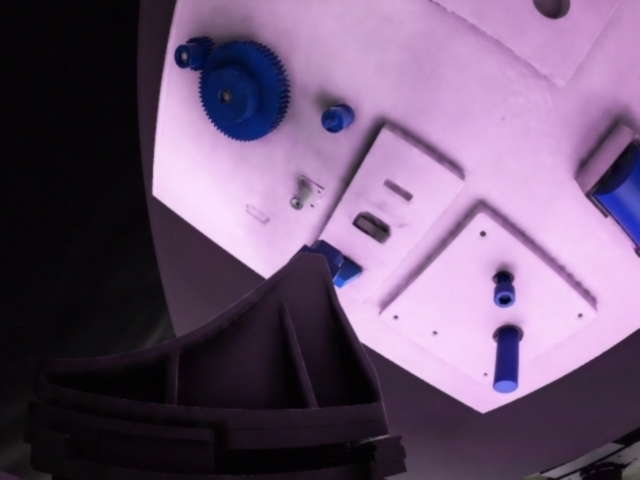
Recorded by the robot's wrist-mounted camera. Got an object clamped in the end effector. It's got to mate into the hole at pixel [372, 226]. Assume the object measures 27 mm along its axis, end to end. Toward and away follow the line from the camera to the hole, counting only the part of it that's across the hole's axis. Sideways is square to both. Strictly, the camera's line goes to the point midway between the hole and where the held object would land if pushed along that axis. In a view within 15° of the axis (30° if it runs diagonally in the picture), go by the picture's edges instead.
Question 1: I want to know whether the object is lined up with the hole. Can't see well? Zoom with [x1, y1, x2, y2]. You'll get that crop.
[290, 170, 430, 310]
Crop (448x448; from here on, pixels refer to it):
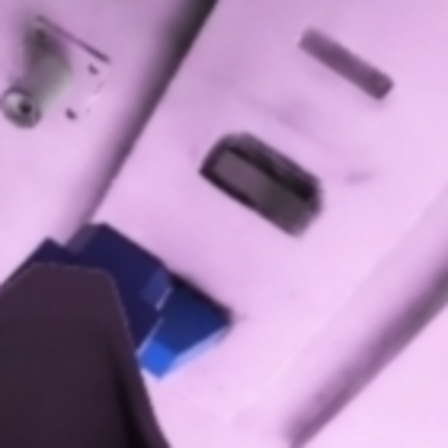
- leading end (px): x=124, y=260
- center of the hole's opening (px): x=265, y=181
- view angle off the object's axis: 44 degrees
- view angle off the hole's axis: 36 degrees
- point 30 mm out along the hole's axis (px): x=210, y=278
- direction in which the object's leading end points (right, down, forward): [0.46, -0.51, 0.73]
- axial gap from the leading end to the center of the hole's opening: 33.0 mm
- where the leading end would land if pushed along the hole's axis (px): x=195, y=157
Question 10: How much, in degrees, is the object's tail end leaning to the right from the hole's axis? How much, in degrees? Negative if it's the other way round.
-3
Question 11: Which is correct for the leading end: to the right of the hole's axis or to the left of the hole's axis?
left
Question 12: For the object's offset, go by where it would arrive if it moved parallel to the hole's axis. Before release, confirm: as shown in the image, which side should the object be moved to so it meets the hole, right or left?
Right
